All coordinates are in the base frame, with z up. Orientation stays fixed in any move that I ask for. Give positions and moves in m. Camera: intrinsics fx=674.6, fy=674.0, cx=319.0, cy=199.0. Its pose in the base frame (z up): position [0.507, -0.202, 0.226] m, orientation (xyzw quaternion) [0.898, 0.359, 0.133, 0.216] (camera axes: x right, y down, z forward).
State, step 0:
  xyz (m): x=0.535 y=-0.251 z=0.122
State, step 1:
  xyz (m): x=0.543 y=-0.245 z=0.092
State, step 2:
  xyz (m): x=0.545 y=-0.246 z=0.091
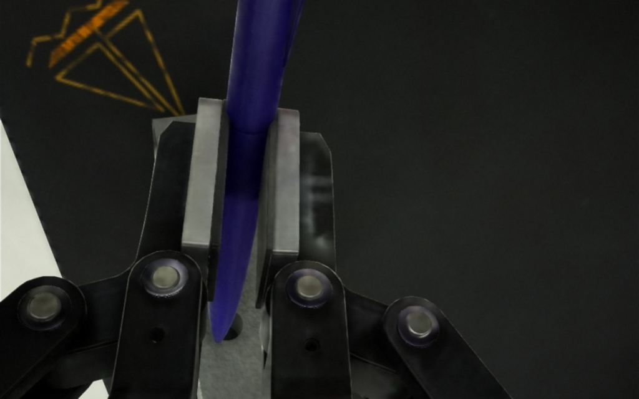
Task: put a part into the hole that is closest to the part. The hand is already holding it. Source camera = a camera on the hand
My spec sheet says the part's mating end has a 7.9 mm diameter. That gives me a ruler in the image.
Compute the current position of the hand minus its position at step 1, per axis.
x=0.002 y=-0.001 z=-0.001
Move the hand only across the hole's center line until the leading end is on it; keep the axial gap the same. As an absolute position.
x=0.545 y=-0.242 z=0.086
